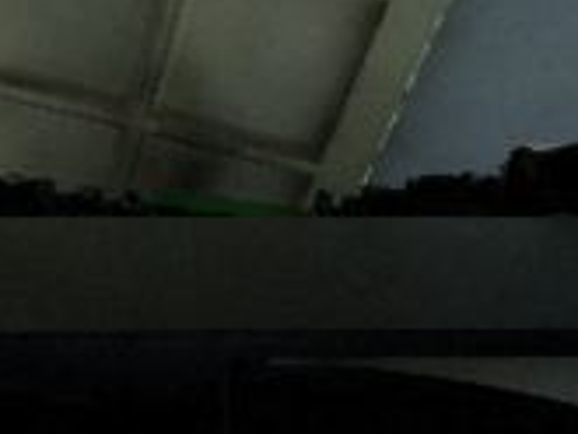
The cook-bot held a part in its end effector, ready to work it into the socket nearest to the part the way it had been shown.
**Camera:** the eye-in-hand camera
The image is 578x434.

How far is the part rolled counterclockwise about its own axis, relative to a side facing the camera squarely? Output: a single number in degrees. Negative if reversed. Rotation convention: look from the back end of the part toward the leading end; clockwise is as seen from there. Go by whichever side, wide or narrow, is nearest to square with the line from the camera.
-10.2

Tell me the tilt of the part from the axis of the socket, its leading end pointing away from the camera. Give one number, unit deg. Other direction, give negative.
0.6

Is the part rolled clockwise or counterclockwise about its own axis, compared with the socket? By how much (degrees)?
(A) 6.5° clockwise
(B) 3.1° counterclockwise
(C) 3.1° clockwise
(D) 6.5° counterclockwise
D

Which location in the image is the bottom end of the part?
[228, 272]

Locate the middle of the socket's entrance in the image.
[206, 226]

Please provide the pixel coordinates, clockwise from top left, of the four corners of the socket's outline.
[143, 132], [315, 177], [261, 306], [104, 272]

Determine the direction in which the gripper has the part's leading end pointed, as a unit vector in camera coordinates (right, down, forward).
[-0.03, -0.50, 0.87]

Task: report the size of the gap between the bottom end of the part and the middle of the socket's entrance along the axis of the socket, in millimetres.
13.1

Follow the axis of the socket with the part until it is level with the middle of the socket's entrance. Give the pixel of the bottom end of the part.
[228, 220]
